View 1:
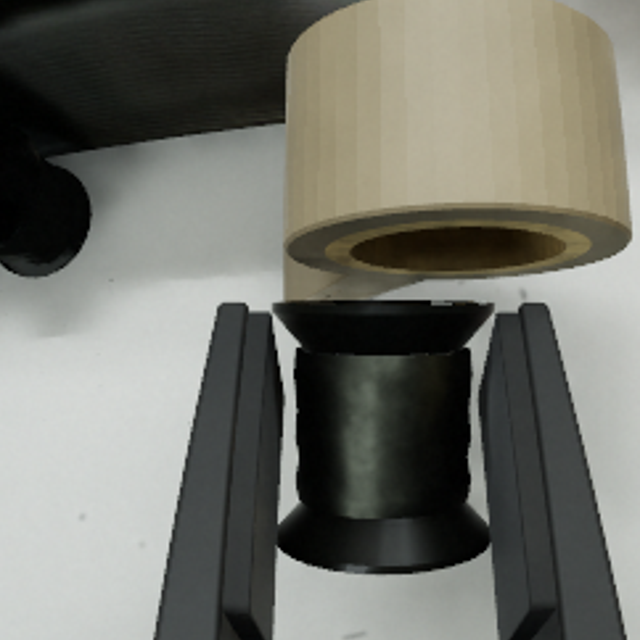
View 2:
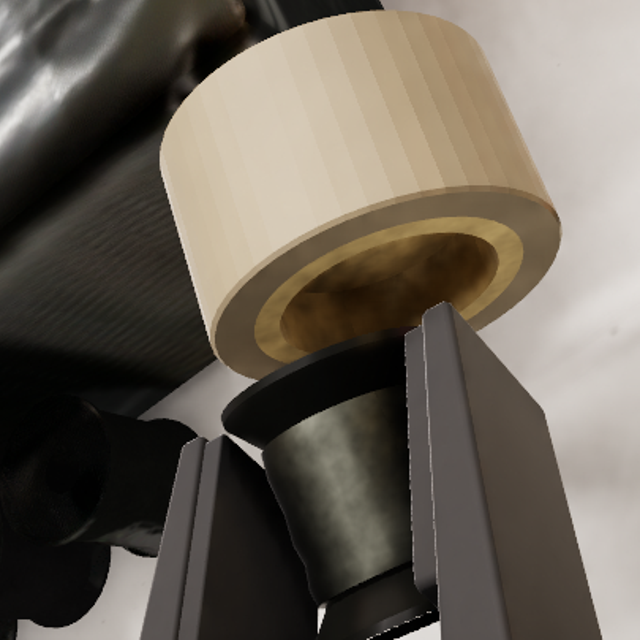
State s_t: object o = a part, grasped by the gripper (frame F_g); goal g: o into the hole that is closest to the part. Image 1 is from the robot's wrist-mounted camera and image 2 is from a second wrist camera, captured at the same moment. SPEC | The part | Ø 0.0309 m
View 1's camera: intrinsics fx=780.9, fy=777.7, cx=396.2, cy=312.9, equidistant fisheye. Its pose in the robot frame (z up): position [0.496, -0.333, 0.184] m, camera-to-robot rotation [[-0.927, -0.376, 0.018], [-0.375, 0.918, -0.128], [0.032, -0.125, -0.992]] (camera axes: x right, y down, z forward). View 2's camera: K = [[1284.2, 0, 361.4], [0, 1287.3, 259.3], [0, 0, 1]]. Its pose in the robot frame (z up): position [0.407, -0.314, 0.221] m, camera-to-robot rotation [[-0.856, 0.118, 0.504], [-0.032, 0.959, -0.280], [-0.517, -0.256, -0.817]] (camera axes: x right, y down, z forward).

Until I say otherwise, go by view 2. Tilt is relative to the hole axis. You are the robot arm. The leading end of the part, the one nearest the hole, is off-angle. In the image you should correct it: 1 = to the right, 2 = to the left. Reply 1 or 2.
1

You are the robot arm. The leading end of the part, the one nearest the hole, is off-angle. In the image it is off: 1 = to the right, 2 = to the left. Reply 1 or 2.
2

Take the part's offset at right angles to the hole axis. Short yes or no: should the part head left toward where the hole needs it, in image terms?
No

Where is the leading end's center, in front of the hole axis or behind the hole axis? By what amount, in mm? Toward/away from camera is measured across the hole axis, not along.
behind, 1.3 mm

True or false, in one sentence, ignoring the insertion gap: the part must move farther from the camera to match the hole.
False, it must not move farther from the camera.

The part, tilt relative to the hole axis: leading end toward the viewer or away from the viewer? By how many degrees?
toward, 9°

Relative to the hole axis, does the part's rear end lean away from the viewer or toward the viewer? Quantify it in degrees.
away, 9°

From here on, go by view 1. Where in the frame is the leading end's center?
(383, 302)

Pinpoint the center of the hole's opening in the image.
(458, 252)

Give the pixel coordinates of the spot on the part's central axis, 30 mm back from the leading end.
(383, 510)

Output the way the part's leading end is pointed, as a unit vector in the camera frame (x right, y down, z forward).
[0.00, -1.00, -0.03]

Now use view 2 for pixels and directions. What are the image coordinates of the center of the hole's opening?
(390, 297)

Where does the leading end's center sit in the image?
(328, 378)

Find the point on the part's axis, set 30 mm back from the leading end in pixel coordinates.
(414, 590)

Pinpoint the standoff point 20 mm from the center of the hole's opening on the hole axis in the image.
(438, 427)

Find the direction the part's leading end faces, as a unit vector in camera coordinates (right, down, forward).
[-0.37, -0.87, 0.31]

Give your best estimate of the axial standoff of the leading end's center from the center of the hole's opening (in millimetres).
7.8 mm

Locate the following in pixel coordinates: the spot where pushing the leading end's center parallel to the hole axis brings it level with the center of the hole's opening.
(312, 329)

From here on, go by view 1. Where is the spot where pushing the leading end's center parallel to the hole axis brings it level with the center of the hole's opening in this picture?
(382, 247)
